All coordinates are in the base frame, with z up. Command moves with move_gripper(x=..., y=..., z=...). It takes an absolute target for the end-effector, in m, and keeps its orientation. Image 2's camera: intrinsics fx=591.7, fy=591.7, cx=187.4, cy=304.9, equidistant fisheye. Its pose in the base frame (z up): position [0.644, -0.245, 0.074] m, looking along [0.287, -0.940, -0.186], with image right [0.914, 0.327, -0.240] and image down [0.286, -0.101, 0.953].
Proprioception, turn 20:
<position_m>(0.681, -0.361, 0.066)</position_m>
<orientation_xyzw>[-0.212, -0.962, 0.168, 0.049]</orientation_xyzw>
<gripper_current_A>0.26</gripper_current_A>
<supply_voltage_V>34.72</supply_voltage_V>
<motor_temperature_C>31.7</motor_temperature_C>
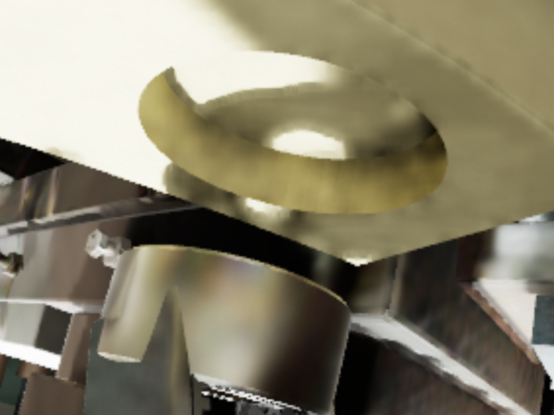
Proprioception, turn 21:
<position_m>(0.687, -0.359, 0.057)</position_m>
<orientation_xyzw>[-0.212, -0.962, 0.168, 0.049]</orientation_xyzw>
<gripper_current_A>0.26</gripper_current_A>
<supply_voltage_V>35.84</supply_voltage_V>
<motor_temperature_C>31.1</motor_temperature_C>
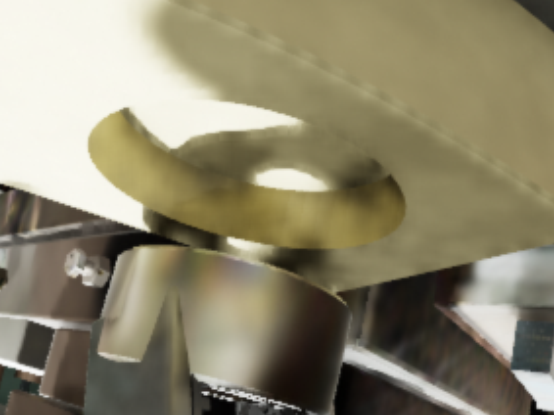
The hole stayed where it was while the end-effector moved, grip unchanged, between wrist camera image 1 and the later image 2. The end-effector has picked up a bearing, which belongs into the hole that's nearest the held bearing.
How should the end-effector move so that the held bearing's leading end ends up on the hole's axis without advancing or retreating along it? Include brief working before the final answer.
Now at (0.687, -0.359, 0.057)
Move by (-0.012, 0.026, 0.000)
x: 0.687 - 0.012 = 0.675
y: -0.359 + 0.026 = -0.333
z: 0.057 + 0.000 = 0.057
So: move_gripper(x=0.675, y=-0.333, z=0.057)
